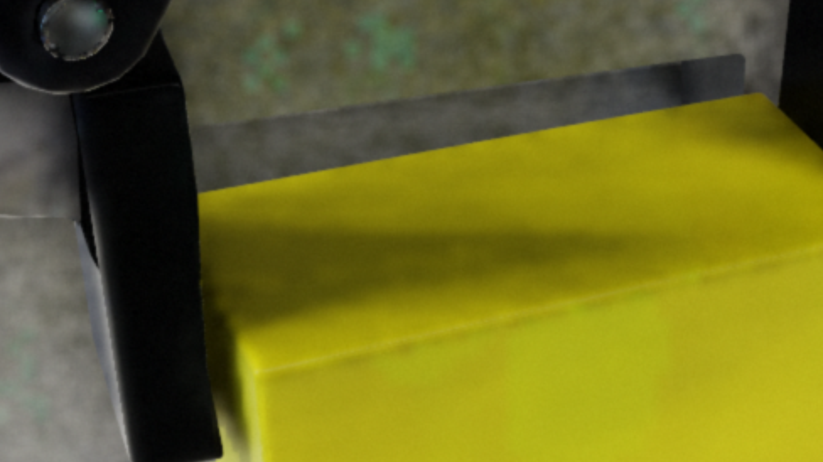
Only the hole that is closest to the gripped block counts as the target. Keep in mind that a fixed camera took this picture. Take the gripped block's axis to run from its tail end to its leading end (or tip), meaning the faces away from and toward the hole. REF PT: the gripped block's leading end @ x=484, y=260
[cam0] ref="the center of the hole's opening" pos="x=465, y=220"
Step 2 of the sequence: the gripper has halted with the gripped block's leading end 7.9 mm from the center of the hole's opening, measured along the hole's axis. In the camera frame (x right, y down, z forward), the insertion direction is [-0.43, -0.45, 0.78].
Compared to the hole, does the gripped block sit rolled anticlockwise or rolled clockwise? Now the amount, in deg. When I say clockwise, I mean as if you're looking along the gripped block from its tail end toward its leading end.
0°
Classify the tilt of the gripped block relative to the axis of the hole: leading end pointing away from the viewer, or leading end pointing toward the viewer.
toward
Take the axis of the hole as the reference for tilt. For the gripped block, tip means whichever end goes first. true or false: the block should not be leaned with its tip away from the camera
false
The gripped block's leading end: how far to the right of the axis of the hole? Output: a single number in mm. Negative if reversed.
-0.3
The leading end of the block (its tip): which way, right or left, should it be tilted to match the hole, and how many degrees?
Right, 2°
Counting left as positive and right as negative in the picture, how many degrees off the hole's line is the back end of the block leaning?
-2°
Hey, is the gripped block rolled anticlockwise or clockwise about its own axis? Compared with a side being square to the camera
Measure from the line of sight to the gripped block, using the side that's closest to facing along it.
clockwise
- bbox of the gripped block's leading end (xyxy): [153, 87, 767, 446]
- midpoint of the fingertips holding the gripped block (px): x=528, y=375
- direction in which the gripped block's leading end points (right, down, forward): [-0.47, -0.48, 0.74]
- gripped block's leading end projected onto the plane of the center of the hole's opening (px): x=462, y=221
